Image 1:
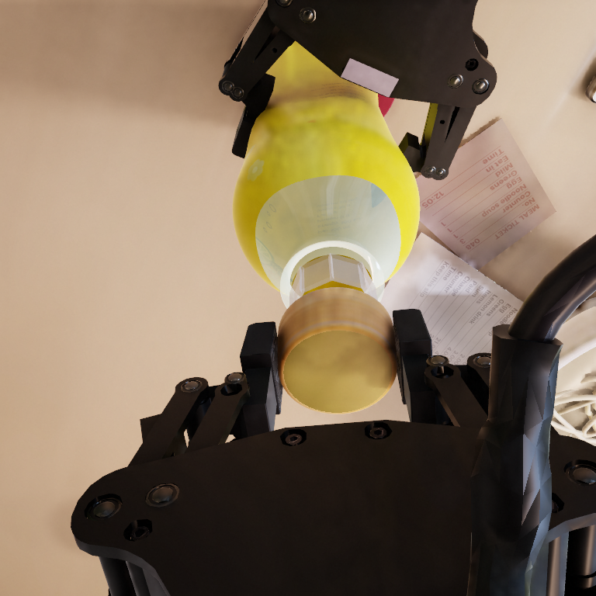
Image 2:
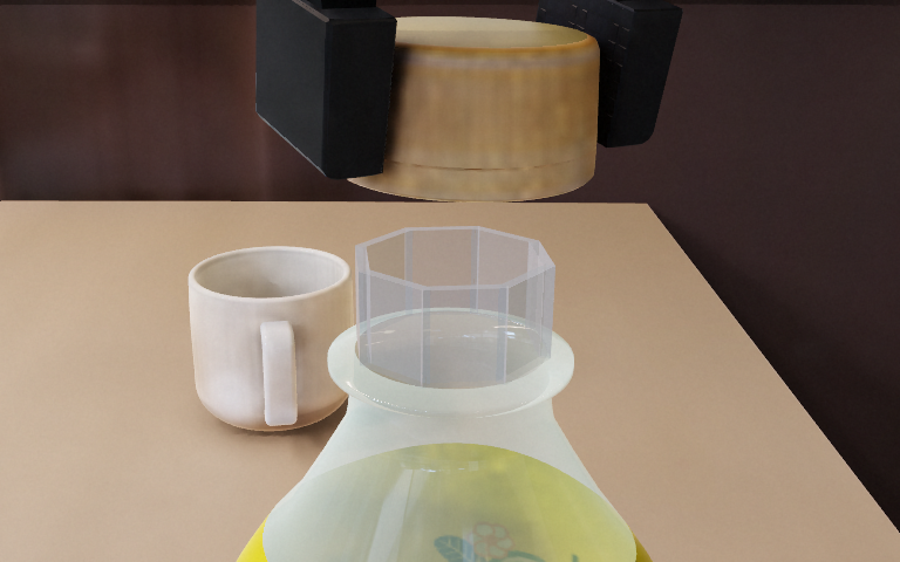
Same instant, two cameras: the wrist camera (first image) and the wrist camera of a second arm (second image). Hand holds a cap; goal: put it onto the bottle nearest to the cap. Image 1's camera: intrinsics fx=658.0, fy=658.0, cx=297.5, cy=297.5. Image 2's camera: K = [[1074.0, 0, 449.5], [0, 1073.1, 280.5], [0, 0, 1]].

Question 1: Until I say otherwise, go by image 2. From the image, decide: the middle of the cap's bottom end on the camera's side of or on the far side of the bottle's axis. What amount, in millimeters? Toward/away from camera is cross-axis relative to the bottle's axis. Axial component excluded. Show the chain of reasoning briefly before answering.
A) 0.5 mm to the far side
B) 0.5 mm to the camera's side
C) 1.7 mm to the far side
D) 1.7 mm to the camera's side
Image 2: leading end at (463,167), bottle at (453,255)
Image 1: leading end at (335,333), bottle at (334,314)
Let g be the gap along the axis, d the offset away from image 2's camera, and s the offset to the right in image 2
s ≈ 1.0 mm
In image 2 it looks 10.6 mm out along the axis: 0.95 g + 0.32 d = 10.6
In image 1 it looks 0.0 mm across the axis (right is positive): -0.51 d - 0.86 s = 0.0
Solving: g = 11.7 mm, d = -1.7 mm
=> D

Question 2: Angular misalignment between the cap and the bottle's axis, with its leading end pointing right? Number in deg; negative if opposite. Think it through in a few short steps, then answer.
Leading end at (463,167)
10 mm back along its center line: (466,84)
If it were straight, that would be at (465,84)
The difference has a component of 1.3 px right
At about 8.5 px/mm, that's 1.3 / 8.5 = 0.2 mm
Its back end leans asin(0.2 / 10) = 1° that way, so its leading end points left
=> -1
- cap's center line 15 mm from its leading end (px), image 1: (337,370)
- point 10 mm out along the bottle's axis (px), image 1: (335,335)
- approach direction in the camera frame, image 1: [0.00, -0.57, 0.82]
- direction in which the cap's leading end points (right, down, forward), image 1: [0.01, -0.57, 0.82]
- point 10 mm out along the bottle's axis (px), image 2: (454,178)
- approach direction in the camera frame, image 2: [-0.02, 0.94, 0.35]
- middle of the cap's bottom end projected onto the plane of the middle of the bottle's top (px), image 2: (461,259)
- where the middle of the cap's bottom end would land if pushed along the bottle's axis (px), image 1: (333,308)

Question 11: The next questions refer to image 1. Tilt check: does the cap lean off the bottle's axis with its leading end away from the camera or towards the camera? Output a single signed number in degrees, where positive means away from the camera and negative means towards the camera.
0

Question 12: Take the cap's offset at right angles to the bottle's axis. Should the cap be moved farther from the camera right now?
Yes

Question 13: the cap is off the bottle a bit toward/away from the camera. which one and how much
toward, 1.9 mm
